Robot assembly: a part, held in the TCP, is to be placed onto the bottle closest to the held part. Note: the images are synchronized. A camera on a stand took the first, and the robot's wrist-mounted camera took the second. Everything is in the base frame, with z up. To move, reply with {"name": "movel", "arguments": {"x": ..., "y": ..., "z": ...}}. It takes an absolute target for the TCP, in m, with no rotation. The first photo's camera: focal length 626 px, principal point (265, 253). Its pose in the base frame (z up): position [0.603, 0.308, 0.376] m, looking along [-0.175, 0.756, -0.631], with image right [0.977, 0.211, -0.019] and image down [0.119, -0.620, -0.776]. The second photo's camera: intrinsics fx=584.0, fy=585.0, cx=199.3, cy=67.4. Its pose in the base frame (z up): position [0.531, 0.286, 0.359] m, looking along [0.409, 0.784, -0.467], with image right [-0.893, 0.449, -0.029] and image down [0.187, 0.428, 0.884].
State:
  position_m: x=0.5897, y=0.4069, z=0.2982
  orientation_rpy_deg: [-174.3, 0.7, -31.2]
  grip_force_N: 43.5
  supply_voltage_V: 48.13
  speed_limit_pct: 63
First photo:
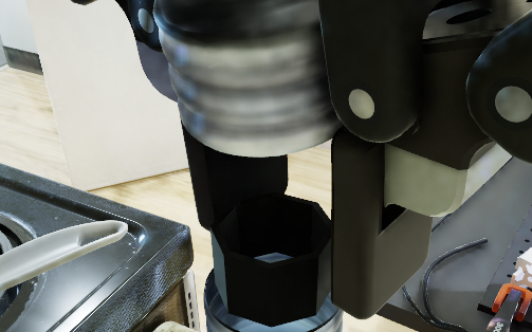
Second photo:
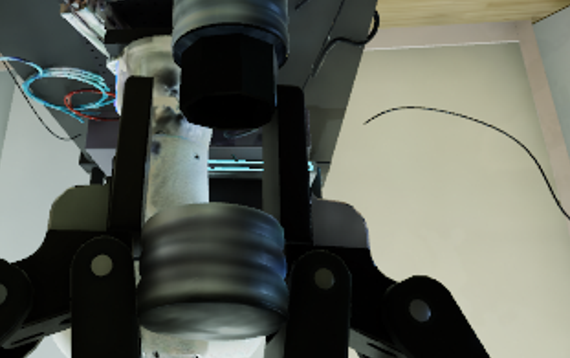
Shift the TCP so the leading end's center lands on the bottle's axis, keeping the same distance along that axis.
{"name": "movel", "arguments": {"x": 0.5883, "y": 0.4120, "z": 0.2982}}
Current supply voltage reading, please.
48.13 V
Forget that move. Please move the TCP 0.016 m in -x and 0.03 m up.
{"name": "movel", "arguments": {"x": 0.5737, "y": 0.4069, "z": 0.3282}}
